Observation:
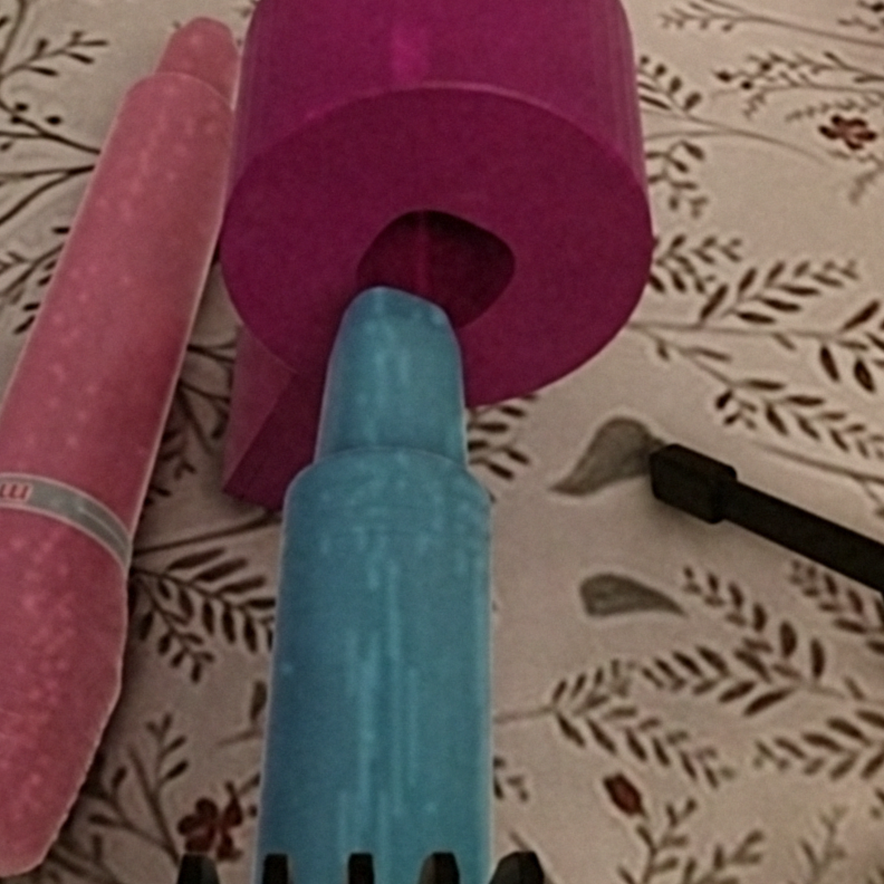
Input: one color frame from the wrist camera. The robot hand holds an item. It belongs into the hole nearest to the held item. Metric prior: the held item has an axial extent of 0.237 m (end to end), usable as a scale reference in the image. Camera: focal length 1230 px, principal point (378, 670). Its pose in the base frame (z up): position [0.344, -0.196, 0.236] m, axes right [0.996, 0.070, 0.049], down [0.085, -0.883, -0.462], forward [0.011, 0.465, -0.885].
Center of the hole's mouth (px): (434, 273)
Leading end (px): (396, 317)
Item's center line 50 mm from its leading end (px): (385, 584)
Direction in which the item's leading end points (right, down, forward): [0.04, -0.92, 0.38]
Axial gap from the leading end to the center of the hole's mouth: 15 mm
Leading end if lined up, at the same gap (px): (434, 339)
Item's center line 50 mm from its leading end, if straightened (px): (388, 569)
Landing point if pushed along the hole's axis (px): (398, 251)
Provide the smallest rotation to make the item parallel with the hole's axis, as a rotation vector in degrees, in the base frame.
[-5, 0, 0]
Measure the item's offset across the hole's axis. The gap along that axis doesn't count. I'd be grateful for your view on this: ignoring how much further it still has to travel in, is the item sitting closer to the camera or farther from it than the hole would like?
closer
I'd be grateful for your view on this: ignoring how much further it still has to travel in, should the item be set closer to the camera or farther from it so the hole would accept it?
farther
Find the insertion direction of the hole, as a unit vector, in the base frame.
[-0.04, 1.00, 0.00]
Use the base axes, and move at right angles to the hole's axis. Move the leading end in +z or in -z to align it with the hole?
-z
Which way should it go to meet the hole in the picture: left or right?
Right
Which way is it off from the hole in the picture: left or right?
Left
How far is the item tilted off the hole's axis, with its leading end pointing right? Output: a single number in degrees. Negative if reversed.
1
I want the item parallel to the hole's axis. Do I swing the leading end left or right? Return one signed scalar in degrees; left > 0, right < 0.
1
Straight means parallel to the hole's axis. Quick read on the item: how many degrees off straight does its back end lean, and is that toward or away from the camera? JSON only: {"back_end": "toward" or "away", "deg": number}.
{"back_end": "away", "deg": 5}
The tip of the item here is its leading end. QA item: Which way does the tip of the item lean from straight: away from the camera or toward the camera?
The tip leans 5° toward the camera.
